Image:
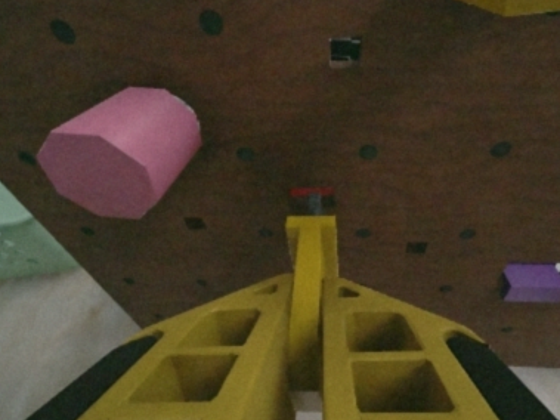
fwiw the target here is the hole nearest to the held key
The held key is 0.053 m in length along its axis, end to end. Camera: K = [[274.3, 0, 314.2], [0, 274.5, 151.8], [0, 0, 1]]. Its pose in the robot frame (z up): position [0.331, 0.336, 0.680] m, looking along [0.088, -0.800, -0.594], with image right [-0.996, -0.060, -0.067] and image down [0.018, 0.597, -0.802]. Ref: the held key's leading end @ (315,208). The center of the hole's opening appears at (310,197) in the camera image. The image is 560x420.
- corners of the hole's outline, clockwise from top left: (284,188), (334,188), (335,206), (287,206)
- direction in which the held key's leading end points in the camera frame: [0.04, -0.55, 0.83]

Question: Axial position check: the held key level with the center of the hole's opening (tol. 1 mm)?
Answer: no
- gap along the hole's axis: 4.0 mm
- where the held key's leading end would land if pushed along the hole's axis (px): (316,200)

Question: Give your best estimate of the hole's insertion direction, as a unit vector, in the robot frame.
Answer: [0.00, -1.00, -0.02]

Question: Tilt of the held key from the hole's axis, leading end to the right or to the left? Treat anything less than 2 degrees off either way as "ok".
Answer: ok

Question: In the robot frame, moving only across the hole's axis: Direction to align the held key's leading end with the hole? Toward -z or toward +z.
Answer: +z

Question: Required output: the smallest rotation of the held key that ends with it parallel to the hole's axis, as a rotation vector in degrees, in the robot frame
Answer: [-2, 0, -1]

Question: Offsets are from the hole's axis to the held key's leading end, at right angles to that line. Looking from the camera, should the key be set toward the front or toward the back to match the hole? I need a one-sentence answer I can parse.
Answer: It should be set toward the front.

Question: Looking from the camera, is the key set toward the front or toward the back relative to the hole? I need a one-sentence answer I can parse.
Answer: It is set toward the back.
